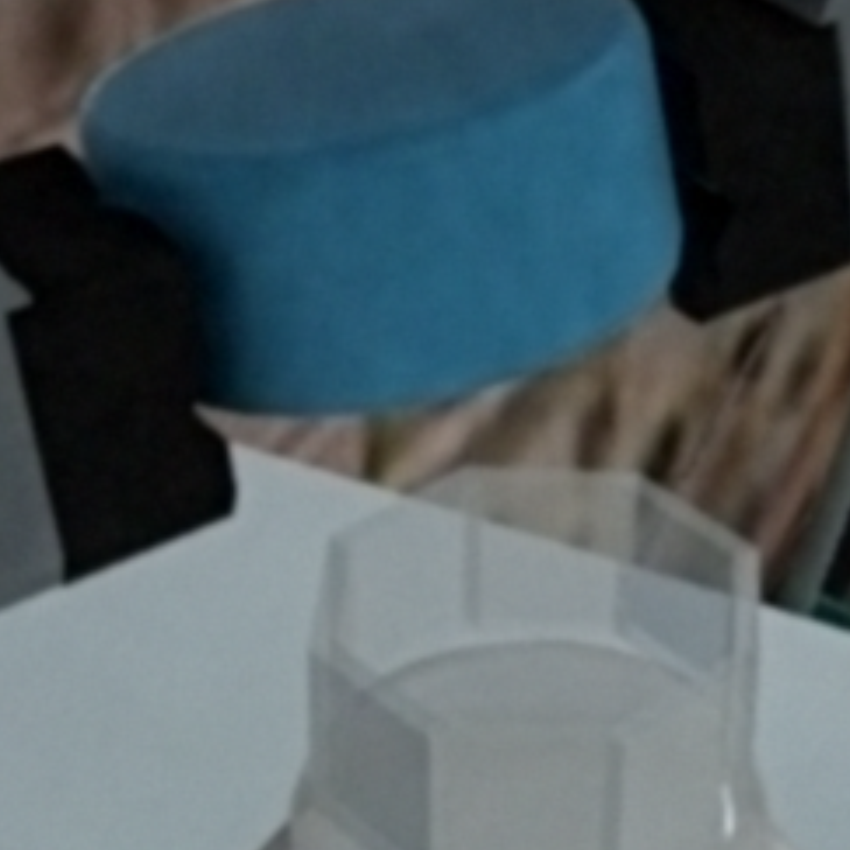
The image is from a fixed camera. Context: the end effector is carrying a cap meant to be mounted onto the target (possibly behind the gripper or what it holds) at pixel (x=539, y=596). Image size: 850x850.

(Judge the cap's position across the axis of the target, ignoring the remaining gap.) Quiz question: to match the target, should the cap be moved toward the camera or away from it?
Toward it
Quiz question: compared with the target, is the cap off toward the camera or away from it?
Away from it
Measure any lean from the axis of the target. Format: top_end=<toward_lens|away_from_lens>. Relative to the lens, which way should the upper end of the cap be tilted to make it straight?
top_end=toward_lens
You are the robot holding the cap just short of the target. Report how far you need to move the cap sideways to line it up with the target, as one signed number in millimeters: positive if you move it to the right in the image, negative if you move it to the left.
+7 mm
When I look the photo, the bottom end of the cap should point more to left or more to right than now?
left
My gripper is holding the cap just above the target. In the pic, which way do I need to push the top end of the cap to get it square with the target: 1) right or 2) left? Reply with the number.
1
